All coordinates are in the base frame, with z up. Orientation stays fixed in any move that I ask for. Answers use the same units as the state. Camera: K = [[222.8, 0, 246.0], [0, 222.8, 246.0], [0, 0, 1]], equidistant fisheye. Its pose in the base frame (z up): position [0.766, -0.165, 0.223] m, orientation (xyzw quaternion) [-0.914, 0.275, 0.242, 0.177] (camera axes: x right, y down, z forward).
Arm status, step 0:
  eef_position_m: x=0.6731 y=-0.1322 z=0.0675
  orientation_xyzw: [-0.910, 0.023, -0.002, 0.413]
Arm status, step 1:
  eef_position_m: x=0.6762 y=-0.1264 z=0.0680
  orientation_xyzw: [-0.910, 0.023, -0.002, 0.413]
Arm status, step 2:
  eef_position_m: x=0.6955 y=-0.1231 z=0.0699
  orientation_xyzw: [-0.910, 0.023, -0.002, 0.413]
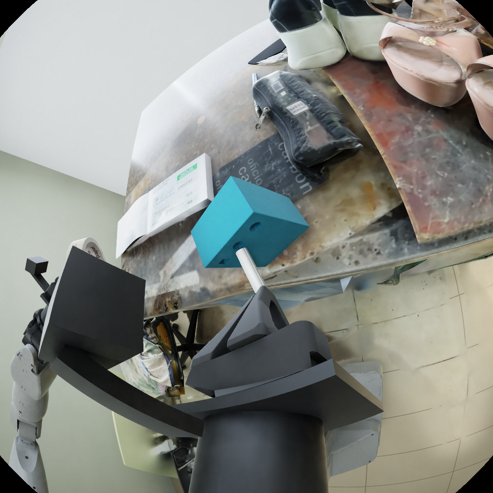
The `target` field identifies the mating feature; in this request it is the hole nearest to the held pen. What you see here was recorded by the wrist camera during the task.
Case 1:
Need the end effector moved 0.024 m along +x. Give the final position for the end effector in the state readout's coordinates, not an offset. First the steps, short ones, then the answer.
Now at x=0.6955 y=-0.1231 z=0.0699
Move by x=0.0240 y=0.0000 z=0.0000
x: 0.6955 + 0.0240 = 0.7195
y: -0.1231 + 0.0000 = -0.1231
z: 0.0699 + 0.0000 = 0.0699
Final answer: x=0.7195 y=-0.1231 z=0.0699
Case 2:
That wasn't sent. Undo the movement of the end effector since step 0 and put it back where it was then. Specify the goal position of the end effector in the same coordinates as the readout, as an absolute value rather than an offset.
x=0.6731 y=-0.1322 z=0.0675
